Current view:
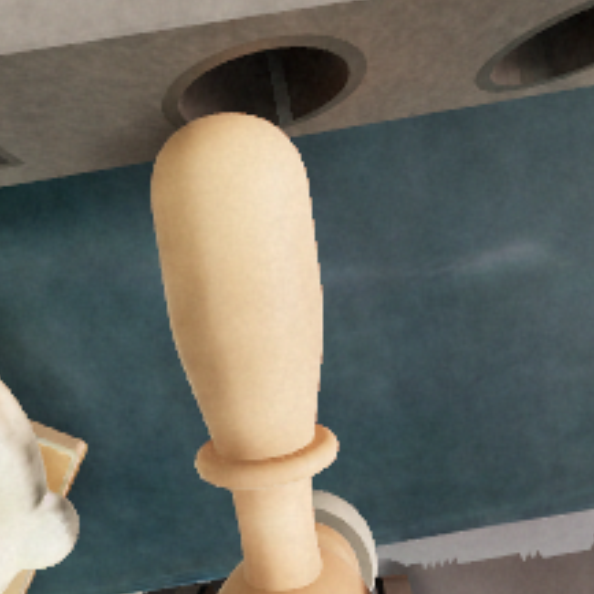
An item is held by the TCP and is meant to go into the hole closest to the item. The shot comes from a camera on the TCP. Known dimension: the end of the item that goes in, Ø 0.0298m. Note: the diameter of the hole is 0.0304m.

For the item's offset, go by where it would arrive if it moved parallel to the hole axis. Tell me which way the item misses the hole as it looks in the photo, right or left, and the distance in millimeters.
Left, 8.8 millimeters
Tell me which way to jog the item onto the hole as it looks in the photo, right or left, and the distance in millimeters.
Right, 8.8 millimeters
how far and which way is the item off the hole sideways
8.8 mm left
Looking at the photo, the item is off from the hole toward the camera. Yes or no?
No
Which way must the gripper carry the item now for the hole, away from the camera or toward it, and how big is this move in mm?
Toward the camera, 5.2 mm.
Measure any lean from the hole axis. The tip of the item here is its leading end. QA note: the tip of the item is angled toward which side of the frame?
Right
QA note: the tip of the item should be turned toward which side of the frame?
Left
